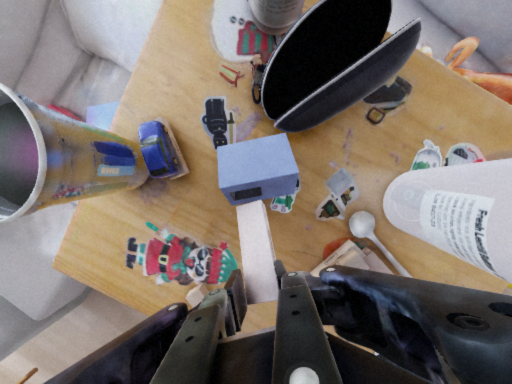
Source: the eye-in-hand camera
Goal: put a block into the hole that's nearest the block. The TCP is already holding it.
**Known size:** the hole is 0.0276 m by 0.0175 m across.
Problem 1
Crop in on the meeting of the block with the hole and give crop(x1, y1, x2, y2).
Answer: crop(160, 150, 350, 340)
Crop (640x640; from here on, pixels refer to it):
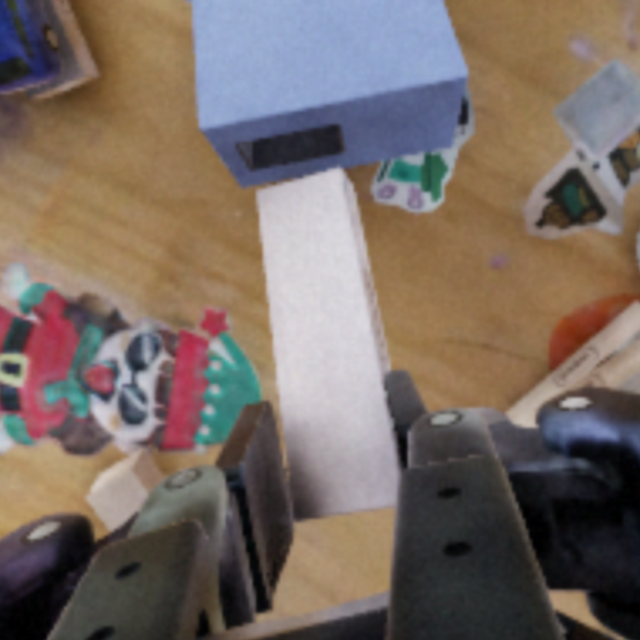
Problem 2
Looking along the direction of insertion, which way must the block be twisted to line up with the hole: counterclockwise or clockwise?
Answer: clockwise
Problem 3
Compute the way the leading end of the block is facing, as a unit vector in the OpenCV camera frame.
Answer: [-0.16, -0.87, 0.47]
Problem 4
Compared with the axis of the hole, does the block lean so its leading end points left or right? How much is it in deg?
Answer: 0 degrees
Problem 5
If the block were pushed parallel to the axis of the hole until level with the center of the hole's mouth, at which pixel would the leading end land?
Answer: [300, 149]
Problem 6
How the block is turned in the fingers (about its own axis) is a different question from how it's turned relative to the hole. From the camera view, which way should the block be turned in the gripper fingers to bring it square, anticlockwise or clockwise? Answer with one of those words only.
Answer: clockwise
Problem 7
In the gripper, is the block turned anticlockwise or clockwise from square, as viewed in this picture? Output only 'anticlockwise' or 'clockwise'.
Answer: anticlockwise
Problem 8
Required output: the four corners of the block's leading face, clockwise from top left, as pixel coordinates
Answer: [255, 189], [340, 166], [353, 184], [274, 206]
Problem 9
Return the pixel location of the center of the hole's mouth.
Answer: [292, 148]
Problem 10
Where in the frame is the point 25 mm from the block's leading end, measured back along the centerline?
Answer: [319, 274]
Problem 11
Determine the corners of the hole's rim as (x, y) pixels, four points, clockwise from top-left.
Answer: [238, 144], [336, 124], [342, 152], [253, 169]
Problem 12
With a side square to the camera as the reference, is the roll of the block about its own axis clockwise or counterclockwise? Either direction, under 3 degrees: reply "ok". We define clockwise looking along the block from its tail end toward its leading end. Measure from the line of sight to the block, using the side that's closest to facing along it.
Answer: Counterclockwise
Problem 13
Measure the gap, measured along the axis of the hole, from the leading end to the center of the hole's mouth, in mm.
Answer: 12.1
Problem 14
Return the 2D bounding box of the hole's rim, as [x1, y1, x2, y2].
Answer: [238, 124, 342, 169]
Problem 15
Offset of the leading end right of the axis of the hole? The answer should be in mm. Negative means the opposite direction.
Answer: 2.1
